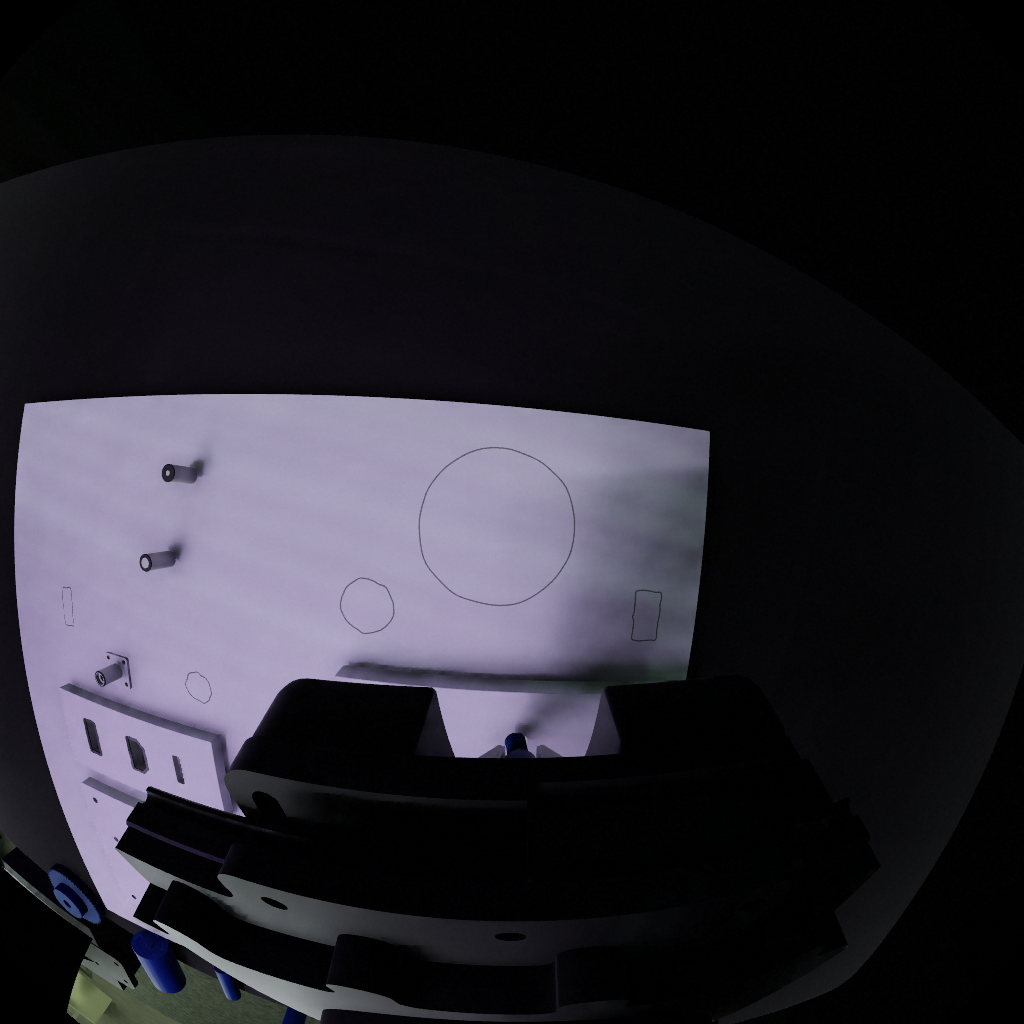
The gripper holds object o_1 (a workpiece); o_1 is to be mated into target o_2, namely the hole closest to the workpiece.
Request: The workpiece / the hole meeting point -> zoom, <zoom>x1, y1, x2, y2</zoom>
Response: <zoom>470, 700, 570, 800</zoom>
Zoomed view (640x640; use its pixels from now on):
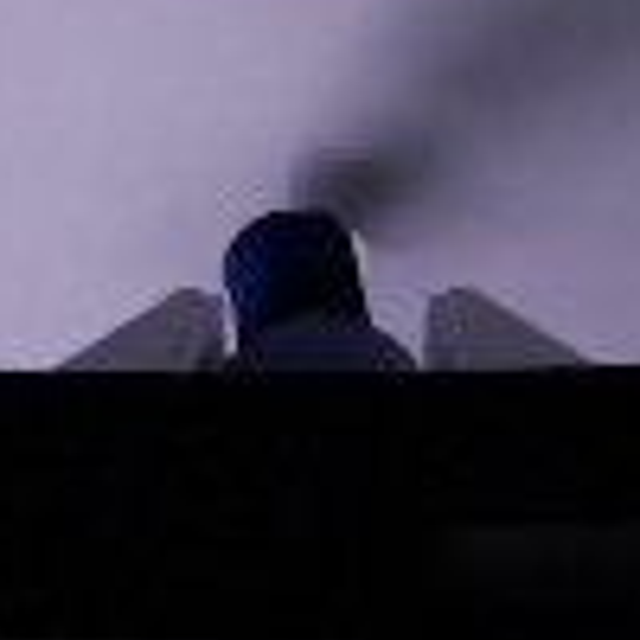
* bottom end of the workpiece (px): (291, 265)
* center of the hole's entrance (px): (295, 269)
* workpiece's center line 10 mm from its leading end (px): (304, 333)
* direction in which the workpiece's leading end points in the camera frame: [-0.07, 0.07, 1.00]
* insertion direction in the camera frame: [-0.07, -0.01, 1.00]
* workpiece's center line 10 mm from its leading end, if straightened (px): (305, 344)
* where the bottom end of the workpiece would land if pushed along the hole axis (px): (284, 227)

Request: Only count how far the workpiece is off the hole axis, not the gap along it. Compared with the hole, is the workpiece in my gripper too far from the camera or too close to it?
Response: It's too close to the camera.

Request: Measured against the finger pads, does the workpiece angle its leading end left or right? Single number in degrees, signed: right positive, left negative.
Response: -4.7

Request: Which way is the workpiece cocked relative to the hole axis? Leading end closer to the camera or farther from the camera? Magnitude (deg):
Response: 4.3 degrees farther
